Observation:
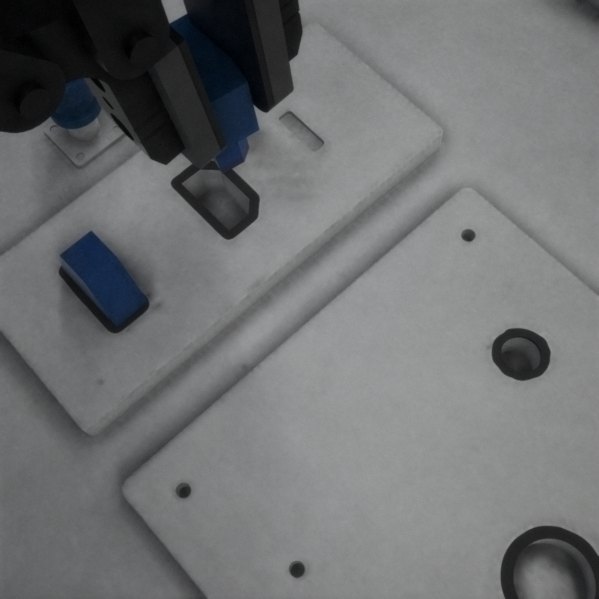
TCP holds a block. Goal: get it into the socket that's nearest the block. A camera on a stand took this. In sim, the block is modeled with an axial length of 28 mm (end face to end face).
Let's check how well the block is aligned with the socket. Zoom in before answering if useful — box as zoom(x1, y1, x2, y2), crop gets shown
zoom(140, 50, 350, 260)
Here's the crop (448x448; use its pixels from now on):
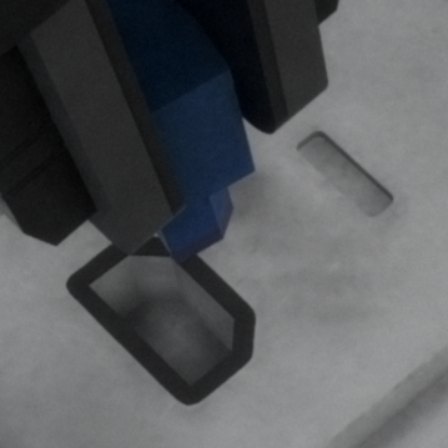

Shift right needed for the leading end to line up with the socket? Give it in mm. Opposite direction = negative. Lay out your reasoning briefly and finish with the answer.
Leading end at x=171, y=184, socket at x=169, y=309
Gap along the axis ≈ 27.5 mm
Pushed straight in, it lands at x=203, y=316
Its miss has a component of 30.8 px right
Scale that way ≈ 8.47 px/mm
Offset = 30.8 / 8.47 = 3.6 mm
Final answer: -3.6

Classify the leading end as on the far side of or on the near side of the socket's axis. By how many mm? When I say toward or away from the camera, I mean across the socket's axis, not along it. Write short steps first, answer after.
Leading end at x=171, y=184, socket at x=169, y=309
Gap along the axis ≈ 27.5 mm
Pushed straight in, it lands at x=203, y=316
Its miss has a component of 15.2 px to the near side
Scale that way ≈ 7.33 px/mm
Offset = 15.2 / 7.33 = 2.1 mm
Final answer: near side, 2.1 mm

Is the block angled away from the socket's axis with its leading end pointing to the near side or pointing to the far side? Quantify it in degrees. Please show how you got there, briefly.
Leading end at x=171, y=184
10 mm back along its center line: x=151, y=131
If it were straight, that would be at x=157, y=128
The difference has a component of 2.1 px to the near side
At about 8.31 px/mm, that's 2.1 / 8.31 = 0.3 mm
Its rear end leans asin(0.3 / 10) = 2° that way, so its leading end points to the far side
Final answer: far side, 2°

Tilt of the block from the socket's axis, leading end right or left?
right
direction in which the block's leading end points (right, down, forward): [0.11, 0.35, 0.93]
